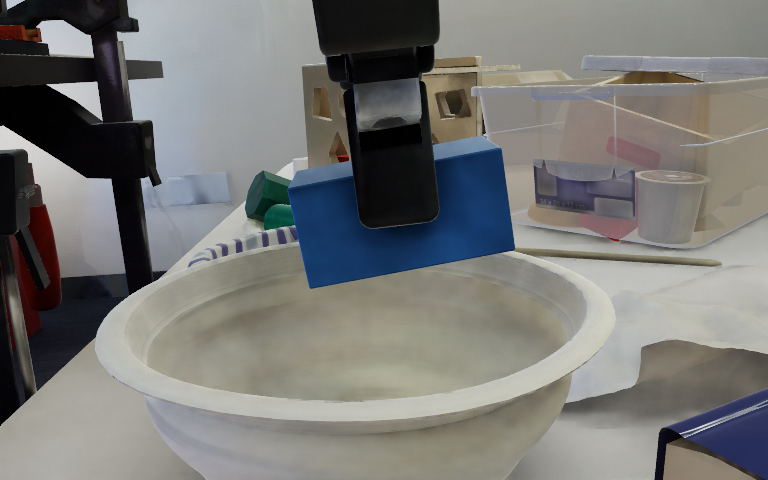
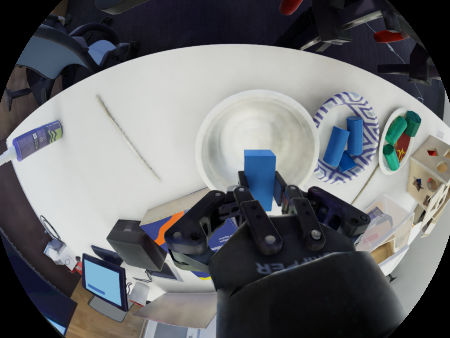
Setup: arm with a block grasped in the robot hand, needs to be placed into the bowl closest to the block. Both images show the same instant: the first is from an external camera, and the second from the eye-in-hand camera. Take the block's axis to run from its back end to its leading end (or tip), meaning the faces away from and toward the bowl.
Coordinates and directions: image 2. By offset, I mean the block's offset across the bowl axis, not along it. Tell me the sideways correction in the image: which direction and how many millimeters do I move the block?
Right, 9.5 mm
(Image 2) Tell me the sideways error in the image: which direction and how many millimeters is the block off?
Left, 9.5 mm
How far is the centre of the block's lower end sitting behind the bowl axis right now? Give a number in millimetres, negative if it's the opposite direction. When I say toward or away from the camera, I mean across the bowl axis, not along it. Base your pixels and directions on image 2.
+14.1
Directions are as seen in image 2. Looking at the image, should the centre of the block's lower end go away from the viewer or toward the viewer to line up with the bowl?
toward
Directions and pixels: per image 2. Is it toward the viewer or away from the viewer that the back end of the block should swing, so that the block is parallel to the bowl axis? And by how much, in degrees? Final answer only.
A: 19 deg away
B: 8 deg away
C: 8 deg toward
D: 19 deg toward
B
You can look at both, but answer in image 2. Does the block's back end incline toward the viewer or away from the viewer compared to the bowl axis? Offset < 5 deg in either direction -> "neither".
toward
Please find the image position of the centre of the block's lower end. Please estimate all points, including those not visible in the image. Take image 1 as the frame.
(408, 255)
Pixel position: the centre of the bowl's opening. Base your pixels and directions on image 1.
(357, 297)
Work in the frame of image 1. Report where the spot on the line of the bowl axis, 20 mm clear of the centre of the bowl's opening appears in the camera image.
(354, 235)
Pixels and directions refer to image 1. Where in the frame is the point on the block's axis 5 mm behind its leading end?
(405, 240)
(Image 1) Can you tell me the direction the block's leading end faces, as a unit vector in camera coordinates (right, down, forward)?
[0.18, 0.95, 0.27]
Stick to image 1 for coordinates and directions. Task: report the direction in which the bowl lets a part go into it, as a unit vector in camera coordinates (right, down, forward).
[0.04, 0.97, 0.24]
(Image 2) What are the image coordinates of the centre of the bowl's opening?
(259, 157)
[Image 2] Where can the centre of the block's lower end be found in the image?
(256, 175)
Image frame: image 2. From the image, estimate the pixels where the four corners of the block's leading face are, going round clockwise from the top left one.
(243, 149), (270, 149), (267, 198), (243, 198)
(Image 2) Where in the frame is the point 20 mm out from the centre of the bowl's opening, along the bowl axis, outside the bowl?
(262, 164)
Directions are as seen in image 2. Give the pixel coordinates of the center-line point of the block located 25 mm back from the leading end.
(258, 184)
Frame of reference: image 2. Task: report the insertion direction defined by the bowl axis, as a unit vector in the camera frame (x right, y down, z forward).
[0.06, -0.45, 0.89]
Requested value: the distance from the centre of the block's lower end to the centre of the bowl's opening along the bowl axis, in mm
14.1 mm
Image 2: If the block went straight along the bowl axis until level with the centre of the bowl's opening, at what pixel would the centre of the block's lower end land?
(255, 169)
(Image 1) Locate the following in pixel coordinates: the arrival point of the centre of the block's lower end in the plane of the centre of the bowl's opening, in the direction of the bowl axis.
(410, 299)
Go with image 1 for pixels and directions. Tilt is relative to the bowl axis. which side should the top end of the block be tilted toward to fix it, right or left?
right
